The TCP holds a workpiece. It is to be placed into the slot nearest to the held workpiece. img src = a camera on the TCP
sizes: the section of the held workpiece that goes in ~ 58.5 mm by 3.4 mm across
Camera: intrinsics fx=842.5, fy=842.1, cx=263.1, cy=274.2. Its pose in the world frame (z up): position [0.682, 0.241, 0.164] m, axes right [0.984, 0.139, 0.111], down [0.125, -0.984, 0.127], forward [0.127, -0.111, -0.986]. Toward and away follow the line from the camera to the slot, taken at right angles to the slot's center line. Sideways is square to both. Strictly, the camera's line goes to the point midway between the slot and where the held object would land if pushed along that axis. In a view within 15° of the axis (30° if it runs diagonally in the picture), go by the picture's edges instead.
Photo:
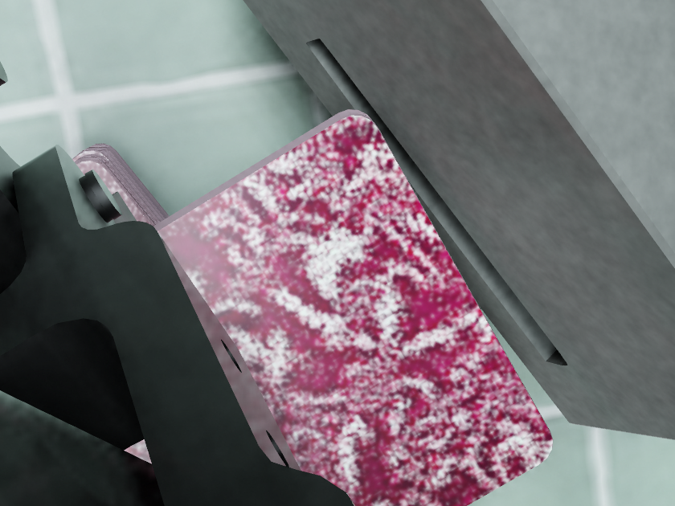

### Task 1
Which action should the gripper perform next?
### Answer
Tilt the workpiece's back end 12 degrees down in the image and 14 degrees towards the camera, pivoting on its leading end. Twist it 2 degrees counterclockwise, as seen from its back end. Shift the workpiece 9.9 mm up in the image. Then slide it straight in.
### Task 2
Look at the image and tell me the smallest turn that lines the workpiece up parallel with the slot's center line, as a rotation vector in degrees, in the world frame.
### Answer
[-11, 13, 7]
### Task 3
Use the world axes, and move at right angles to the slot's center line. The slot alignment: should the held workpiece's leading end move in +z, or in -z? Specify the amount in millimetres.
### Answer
-z, 2.9 mm
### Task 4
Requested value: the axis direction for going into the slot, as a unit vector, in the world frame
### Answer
[0.66, 0.70, -0.27]
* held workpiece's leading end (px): [465, 279]
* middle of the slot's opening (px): [438, 208]
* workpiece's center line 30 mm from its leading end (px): [283, 390]
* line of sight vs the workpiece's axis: 79 degrees
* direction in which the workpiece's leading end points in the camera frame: [0.85, -0.52, 0.00]
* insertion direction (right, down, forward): [0.72, -0.64, 0.27]
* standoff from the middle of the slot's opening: 4.9 mm
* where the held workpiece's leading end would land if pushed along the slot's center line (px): [487, 257]
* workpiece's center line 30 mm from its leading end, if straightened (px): [315, 425]
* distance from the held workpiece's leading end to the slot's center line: 9.9 mm
